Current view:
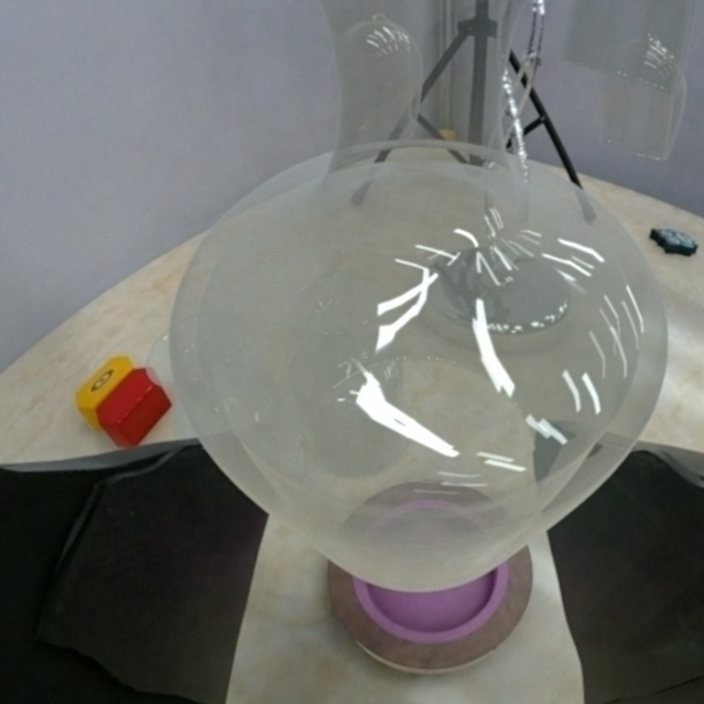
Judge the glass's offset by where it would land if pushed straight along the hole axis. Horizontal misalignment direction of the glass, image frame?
left

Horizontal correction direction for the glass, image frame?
right

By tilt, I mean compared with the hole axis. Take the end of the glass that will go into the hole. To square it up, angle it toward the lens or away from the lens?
Toward the lens

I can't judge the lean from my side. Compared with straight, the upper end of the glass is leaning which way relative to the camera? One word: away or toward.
toward

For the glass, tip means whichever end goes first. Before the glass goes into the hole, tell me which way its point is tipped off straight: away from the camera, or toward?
Away

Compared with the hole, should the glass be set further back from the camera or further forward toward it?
Further back

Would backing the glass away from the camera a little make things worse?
No
